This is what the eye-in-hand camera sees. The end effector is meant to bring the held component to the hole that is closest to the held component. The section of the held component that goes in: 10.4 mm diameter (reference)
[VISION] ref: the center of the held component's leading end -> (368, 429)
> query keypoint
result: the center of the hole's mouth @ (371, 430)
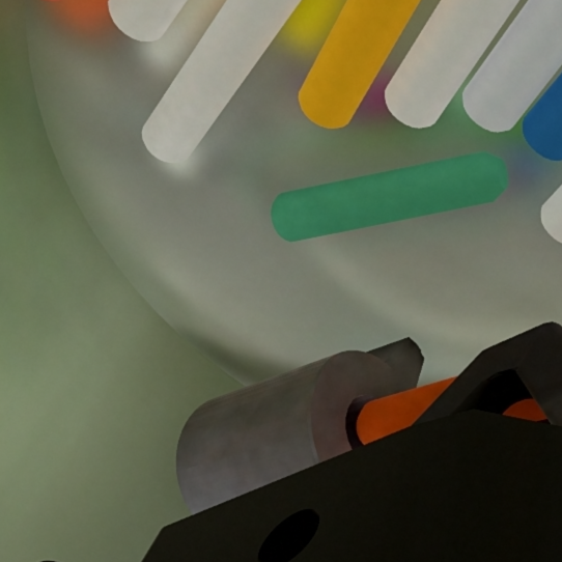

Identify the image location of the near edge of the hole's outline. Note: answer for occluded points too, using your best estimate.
(347, 437)
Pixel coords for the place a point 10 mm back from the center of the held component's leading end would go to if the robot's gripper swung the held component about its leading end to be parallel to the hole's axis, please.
(408, 418)
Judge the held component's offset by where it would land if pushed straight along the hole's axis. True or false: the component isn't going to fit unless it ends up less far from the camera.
False
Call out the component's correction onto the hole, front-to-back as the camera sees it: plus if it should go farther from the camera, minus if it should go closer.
+2 mm
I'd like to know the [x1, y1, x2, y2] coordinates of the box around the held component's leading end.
[352, 407, 383, 452]
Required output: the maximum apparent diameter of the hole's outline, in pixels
74
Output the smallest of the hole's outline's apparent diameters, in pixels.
47
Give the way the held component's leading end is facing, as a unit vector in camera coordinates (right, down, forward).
[-0.74, 0.27, 0.61]
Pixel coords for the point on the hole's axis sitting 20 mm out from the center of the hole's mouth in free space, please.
(453, 408)
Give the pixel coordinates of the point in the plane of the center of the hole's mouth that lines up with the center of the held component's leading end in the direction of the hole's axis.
(363, 430)
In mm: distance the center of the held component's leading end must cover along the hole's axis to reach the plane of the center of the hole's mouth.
1 mm
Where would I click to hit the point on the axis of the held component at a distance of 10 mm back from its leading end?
(408, 419)
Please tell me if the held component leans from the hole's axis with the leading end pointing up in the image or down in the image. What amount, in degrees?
1 degree up
